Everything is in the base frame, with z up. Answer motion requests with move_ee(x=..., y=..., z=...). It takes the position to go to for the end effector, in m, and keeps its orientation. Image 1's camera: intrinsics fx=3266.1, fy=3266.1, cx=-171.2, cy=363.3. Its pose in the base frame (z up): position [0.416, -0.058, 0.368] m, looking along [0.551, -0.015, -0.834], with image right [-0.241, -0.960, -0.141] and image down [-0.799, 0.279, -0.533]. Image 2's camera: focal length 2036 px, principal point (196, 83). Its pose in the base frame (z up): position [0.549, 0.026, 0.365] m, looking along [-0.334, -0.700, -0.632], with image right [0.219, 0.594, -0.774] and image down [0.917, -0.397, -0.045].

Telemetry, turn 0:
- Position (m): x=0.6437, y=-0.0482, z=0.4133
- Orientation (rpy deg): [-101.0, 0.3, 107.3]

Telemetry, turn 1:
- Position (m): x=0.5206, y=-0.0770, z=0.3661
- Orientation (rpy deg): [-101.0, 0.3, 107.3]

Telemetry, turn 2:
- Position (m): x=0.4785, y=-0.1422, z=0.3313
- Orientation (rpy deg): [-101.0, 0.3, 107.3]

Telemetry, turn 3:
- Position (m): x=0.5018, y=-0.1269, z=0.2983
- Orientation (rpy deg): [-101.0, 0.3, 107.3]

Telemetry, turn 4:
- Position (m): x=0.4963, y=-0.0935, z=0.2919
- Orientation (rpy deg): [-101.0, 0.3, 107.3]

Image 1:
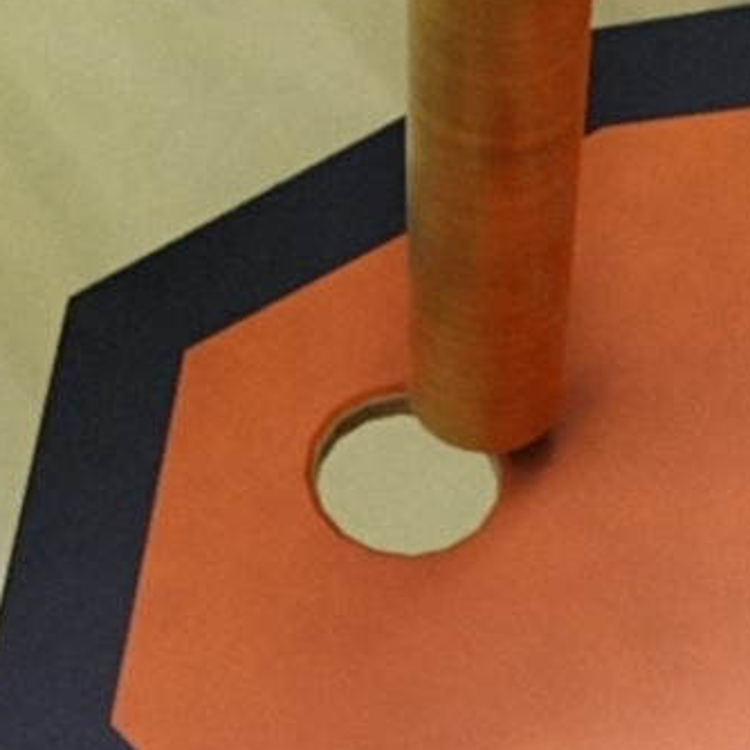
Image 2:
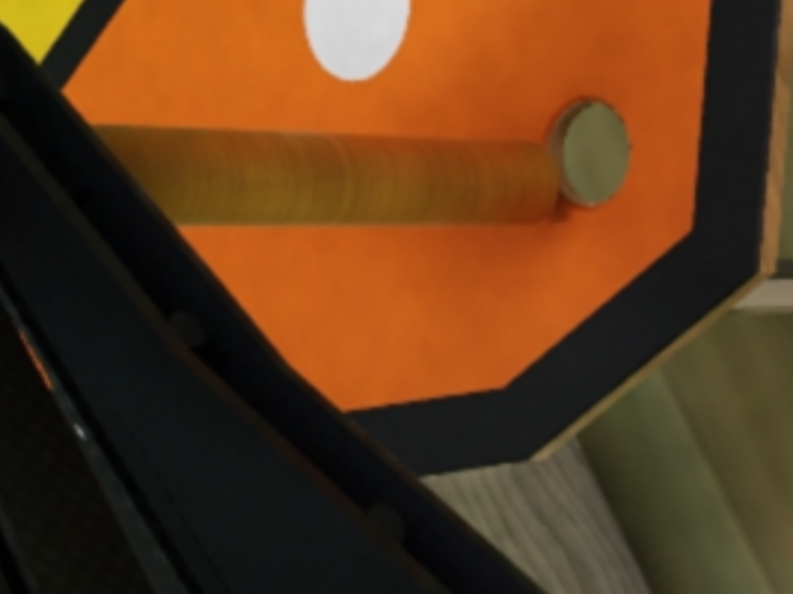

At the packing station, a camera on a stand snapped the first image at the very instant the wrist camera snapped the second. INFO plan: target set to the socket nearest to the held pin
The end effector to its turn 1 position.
move_ee(x=0.5206, y=-0.0770, z=0.3661)

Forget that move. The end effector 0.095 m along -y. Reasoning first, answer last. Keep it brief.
Now at x=0.4963, y=-0.0935, z=0.2919
Move by x=0.0000, y=-0.0950, z=0.0000
x: 0.4963 + 0.0000 = 0.4963
y: -0.0935 - 0.0950 = -0.1885
z: 0.2919 + 0.0000 = 0.2919
Final answer: move_ee(x=0.4963, y=-0.1885, z=0.2919)
